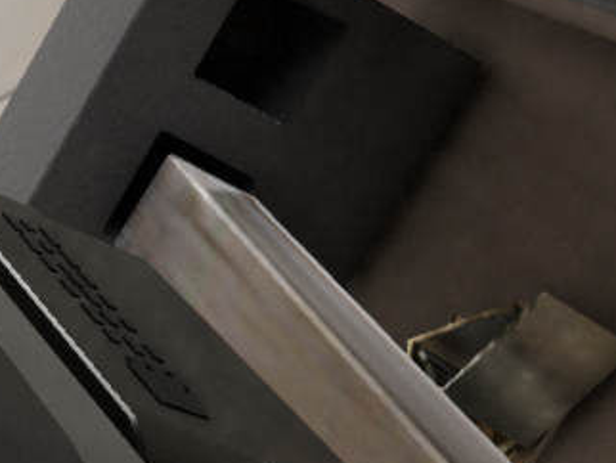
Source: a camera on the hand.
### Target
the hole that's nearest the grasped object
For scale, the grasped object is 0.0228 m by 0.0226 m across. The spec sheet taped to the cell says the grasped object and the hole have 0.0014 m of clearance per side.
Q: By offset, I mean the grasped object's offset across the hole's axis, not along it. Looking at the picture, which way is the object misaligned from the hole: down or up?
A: Down
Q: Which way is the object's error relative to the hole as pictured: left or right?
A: Left
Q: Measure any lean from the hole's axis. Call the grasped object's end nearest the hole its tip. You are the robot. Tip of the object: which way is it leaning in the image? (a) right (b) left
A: a
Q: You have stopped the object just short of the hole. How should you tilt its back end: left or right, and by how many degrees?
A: Right, 2.4°
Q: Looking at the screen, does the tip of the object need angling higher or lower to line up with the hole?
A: Lower
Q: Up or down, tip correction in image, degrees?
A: Down 3.5°
